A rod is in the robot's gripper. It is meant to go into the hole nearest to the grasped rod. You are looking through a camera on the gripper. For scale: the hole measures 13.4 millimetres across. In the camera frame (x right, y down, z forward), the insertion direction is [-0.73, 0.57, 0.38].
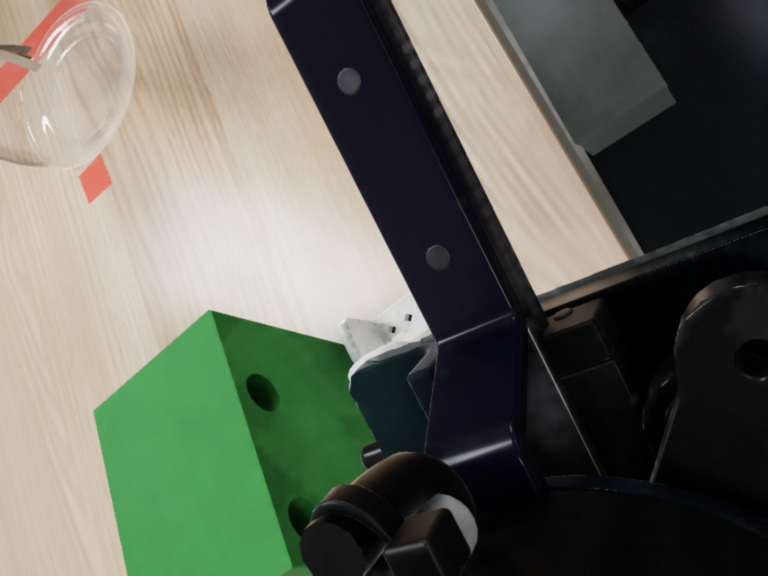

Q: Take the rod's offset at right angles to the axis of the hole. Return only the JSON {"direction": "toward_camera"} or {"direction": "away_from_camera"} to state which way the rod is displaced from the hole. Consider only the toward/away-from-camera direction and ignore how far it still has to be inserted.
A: {"direction": "toward_camera"}

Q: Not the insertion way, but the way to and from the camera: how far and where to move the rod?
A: 1.9 mm farther from the camera

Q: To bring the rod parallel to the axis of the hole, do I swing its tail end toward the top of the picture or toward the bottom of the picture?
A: up

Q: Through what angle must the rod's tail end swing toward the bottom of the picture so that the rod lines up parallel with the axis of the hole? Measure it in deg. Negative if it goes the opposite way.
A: -13

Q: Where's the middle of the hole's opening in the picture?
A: (306, 519)

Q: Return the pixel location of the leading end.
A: (364, 459)

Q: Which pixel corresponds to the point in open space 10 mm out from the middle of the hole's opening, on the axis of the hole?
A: (331, 502)

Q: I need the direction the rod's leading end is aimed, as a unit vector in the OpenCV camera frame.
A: [-0.83, 0.37, 0.43]

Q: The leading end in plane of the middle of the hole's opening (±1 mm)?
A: no

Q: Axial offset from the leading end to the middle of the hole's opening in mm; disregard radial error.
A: 27.1 mm

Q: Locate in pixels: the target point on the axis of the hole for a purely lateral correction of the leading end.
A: (376, 472)

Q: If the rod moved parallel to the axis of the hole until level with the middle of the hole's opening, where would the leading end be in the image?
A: (294, 507)

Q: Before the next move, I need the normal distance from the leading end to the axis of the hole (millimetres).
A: 4.9 mm
